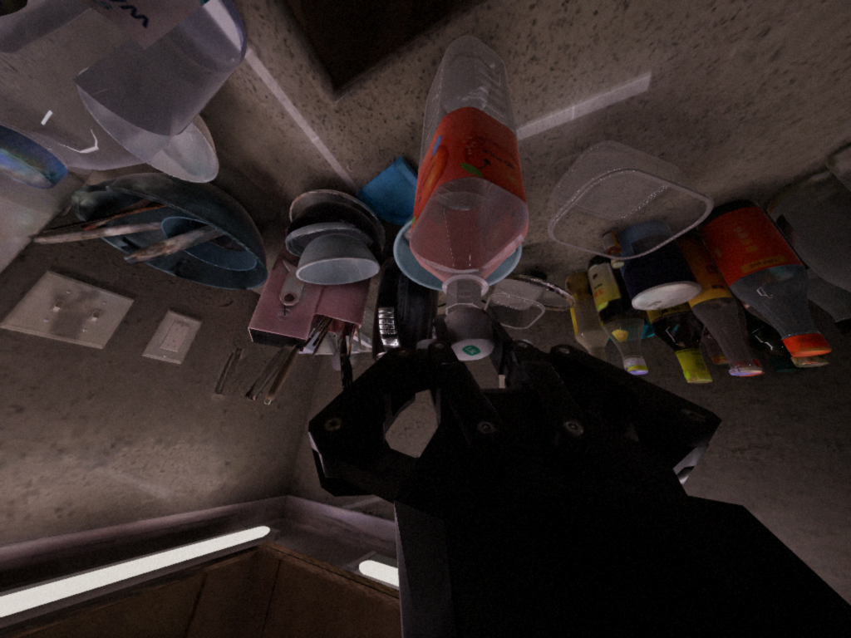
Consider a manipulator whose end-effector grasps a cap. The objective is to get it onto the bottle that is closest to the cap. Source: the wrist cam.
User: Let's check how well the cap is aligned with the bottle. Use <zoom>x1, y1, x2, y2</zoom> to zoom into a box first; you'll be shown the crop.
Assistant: <zoom>390, 270, 490, 370</zoom>
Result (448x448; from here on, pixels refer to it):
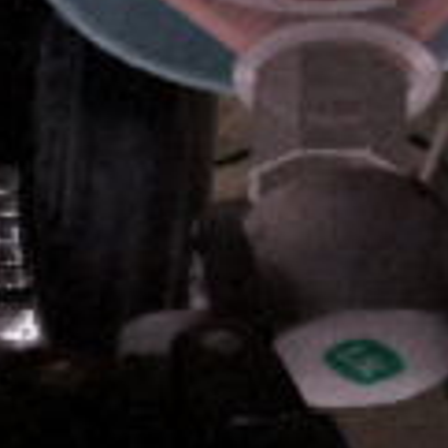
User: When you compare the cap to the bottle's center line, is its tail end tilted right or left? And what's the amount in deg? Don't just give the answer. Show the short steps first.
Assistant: Leading end at [342, 231]
20 mm back along its center line: [361, 348]
If it were straight, that would be at [342, 359]
The difference has a component of 18.5 px right
At about 7.2 px/mm, that's 18.5 / 7.2 = 2.6 mm
Its tail end leans asin(2.6 / 20) = 7° that way, so its leading end points left
Answer: Right, 7 degrees
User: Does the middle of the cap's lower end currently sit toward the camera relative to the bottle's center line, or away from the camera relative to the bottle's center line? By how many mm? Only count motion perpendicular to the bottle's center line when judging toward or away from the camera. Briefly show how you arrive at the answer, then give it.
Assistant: Leading end at [342, 231], bottle at [327, 188]
Gap along the axis ≈ 7.4 mm
Pushed straight on, it lands at [342, 187]
Its miss has a component of 1.5 px toward the camera
Scale that way ≈ 3.03 px/mm
Offset = 1.5 / 3.03 = 0.5 mm
Answer: Toward, 0.5 mm
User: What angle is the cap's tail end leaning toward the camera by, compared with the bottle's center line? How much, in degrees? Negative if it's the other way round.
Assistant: 10
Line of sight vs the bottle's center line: 63 degrees
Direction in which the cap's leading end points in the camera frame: [-0.03, -0.81, 0.59]
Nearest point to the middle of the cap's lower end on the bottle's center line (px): [326, 232]
